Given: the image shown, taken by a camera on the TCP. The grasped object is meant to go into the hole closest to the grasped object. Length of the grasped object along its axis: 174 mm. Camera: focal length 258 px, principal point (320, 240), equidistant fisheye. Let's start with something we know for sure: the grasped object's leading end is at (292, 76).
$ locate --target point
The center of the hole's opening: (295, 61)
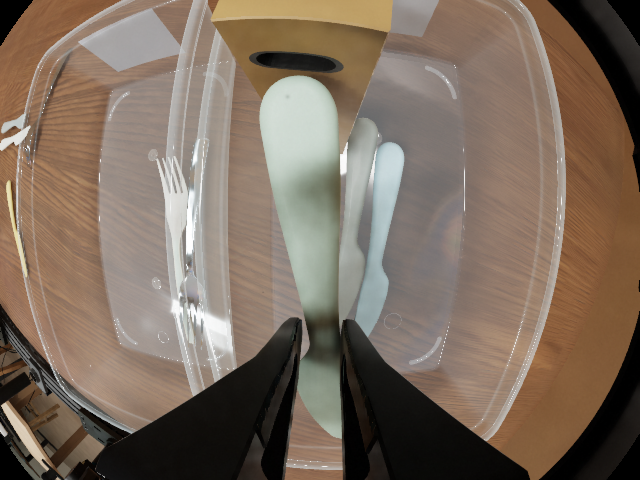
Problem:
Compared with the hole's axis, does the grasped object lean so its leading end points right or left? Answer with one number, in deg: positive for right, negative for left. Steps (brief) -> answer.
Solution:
Leading end at (292, 76)
50 mm back along its center line: (312, 240)
If it were straight, that would be at (263, 247)
The difference has a component of 50.4 px right
At about 3.4 px/mm, that's 50.4 / 3.4 = 14.8 mm
Its rear end leans asin(14.8 / 50) = 17° that way, so its leading end points left
Answer: -17
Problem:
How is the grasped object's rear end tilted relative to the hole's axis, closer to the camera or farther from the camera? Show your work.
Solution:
If it were straight, the grasped object would be seen about 63° from end-on
It's seen about 72° from end-on
Its rear end leans 72 - 63 = 9° farther from the camera, so its leading end points closer to the camera
Answer: farther
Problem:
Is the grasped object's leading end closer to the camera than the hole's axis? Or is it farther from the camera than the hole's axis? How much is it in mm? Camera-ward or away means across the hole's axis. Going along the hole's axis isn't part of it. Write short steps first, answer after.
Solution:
Leading end at (292, 76), hole at (295, 61)
Gap along the axis ≈ 4.1 mm
Pushed straight in, it lands at (295, 65)
Its miss has a component of 3.4 px farther from the camera
Scale that way ≈ 1.61 px/mm
Offset = 3.4 / 1.61 = 2.1 mm
Answer: 2.1 mm farther
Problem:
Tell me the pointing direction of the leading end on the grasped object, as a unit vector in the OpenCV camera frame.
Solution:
[-0.11, -0.94, -0.33]
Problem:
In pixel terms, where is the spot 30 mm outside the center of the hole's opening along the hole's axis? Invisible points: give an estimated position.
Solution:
(275, 159)
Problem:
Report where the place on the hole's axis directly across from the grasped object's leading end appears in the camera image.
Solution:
(292, 73)
